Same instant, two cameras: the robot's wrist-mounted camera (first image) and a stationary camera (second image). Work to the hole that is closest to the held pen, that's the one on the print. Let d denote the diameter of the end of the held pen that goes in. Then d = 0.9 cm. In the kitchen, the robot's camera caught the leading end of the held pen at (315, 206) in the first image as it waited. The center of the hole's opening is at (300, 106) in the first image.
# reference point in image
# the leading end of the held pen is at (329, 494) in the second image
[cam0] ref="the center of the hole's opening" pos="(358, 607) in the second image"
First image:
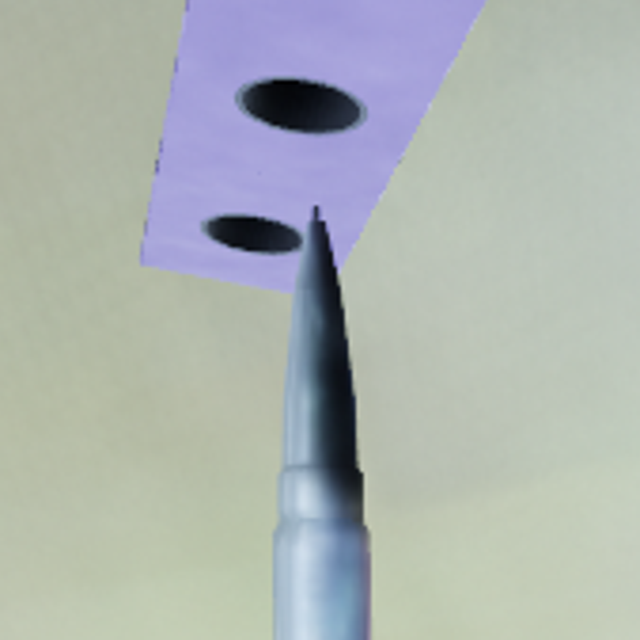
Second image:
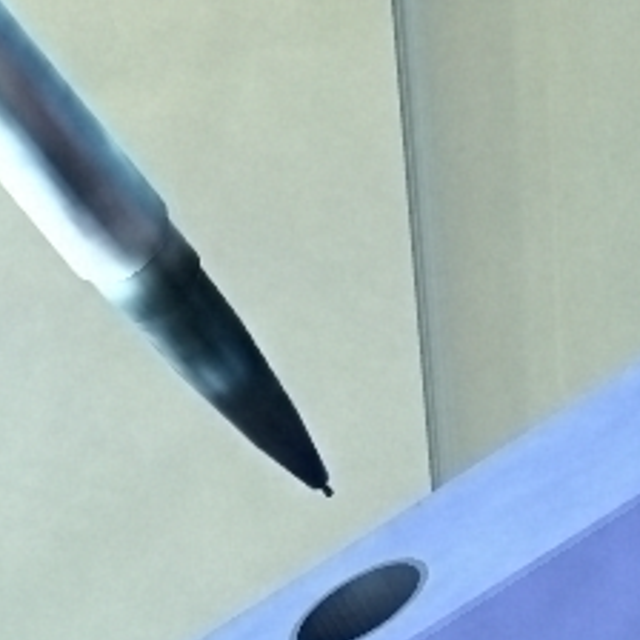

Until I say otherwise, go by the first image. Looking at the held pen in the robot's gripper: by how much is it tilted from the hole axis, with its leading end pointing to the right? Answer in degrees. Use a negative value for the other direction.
-12
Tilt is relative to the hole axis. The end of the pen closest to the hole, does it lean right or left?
It leans left.
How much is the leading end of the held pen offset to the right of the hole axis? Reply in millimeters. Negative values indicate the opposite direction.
3.2
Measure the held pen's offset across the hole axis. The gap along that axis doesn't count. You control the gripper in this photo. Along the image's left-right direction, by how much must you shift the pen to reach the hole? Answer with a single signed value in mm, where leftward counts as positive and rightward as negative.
+3.2 mm
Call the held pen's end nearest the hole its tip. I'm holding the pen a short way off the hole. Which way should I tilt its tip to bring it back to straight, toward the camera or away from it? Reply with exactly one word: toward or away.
away
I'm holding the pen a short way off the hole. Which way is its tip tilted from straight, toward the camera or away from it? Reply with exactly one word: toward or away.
toward
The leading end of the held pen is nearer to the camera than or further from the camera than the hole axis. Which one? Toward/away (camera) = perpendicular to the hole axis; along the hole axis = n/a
Nearer
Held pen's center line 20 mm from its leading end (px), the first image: (318, 420)
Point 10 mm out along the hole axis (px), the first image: (280, 206)
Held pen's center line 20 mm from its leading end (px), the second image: (193, 326)
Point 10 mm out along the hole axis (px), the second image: (295, 506)
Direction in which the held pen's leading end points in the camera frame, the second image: [0.54, 0.65, 0.54]
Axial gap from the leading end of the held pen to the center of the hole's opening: 10.5 mm
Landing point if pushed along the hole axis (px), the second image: (396, 600)
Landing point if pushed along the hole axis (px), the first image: (336, 100)
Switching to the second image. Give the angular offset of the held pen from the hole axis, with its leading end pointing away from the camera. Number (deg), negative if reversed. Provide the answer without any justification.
13
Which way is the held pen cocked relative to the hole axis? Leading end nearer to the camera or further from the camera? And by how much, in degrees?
13° further
